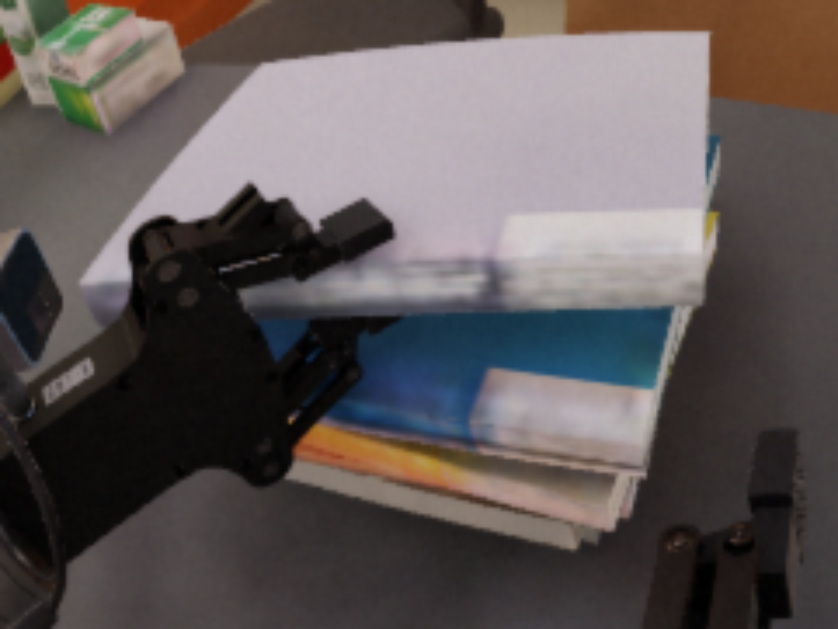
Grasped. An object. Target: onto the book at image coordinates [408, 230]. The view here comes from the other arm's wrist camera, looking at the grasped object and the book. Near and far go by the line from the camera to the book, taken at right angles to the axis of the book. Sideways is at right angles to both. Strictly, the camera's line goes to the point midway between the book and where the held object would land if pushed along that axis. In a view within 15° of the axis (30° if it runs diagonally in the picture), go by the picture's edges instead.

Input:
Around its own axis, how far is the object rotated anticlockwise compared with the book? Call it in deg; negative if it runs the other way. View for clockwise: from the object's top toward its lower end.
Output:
9.1
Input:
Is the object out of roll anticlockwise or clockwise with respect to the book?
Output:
anticlockwise
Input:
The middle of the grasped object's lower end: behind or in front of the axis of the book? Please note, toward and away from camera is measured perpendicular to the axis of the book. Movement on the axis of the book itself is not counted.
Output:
behind
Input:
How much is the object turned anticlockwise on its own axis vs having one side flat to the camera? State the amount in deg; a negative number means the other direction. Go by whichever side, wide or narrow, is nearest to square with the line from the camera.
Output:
-22.7
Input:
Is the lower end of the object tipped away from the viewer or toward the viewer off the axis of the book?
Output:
toward
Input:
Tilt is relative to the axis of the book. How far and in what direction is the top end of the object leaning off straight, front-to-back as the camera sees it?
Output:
7.2° away from the camera
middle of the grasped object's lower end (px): [423, 175]
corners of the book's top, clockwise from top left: [283, 101], [721, 135], [642, 447], [99, 353]
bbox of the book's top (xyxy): [99, 101, 721, 447]
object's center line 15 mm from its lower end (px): [416, 142]
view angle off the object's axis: 61.4°
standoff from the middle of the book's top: 17 mm
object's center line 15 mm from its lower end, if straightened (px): [417, 144]
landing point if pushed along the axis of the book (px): [431, 209]
